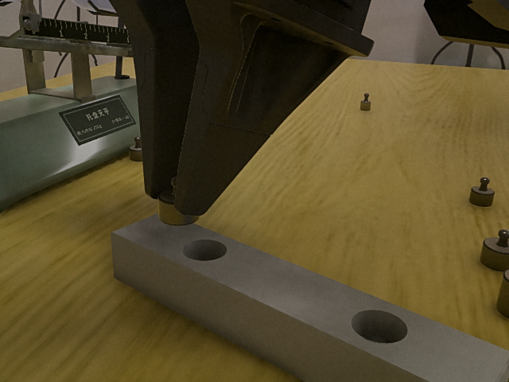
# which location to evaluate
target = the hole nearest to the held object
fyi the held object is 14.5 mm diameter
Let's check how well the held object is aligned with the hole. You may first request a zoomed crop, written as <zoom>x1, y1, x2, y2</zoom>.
<zoom>130, 160, 270, 300</zoom>
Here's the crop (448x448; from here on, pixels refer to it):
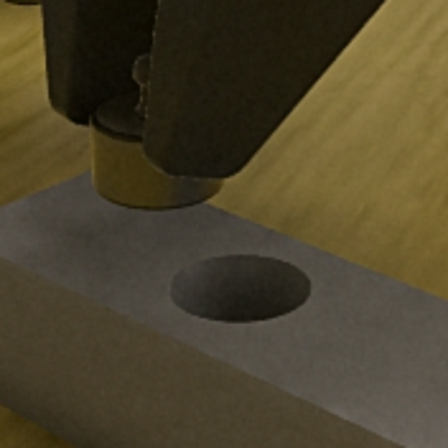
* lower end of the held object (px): (159, 183)
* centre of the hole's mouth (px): (240, 287)
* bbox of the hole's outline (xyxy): [168, 254, 311, 322]
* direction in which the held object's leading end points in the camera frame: [-0.03, 0.92, 0.39]
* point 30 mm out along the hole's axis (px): (239, 24)
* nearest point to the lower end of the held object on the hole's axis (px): (240, 220)
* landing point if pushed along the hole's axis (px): (160, 248)
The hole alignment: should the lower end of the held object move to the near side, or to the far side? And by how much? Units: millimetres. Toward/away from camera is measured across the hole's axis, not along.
near side, 10 mm
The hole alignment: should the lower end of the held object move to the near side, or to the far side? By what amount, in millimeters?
near side, 10 mm
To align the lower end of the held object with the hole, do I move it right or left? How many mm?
right, 9 mm
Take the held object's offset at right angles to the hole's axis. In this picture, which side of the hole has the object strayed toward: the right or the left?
It has strayed toward the left.
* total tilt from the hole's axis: 1 deg
